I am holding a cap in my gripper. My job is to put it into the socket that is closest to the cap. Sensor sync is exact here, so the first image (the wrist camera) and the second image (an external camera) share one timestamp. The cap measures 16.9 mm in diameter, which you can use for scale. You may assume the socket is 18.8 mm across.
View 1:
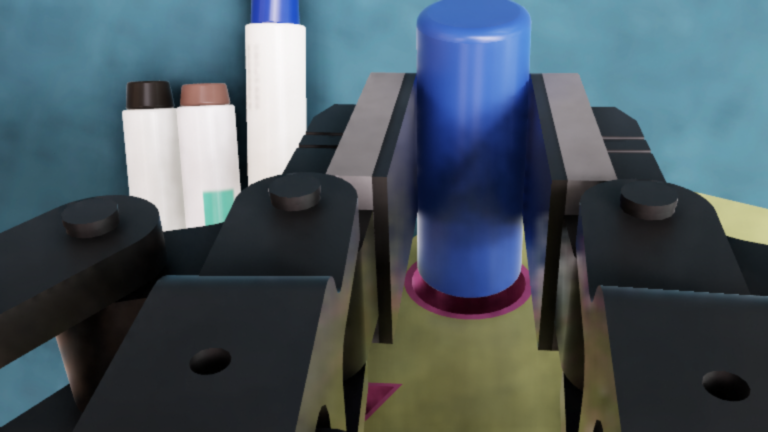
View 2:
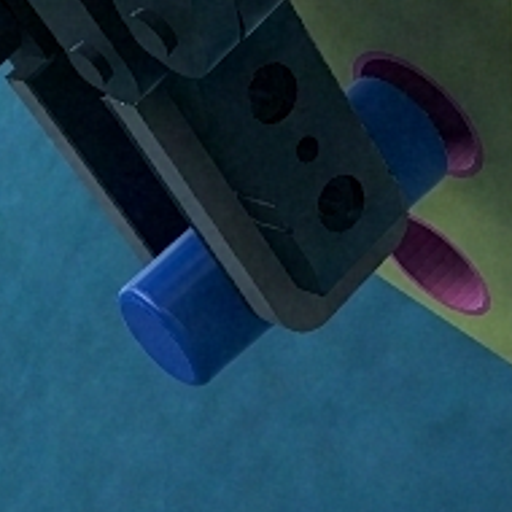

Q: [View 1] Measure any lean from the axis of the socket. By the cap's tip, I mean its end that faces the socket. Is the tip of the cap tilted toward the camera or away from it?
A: away
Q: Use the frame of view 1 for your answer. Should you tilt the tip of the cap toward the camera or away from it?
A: toward
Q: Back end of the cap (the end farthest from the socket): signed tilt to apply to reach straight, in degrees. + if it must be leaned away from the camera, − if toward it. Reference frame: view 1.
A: 5.1°
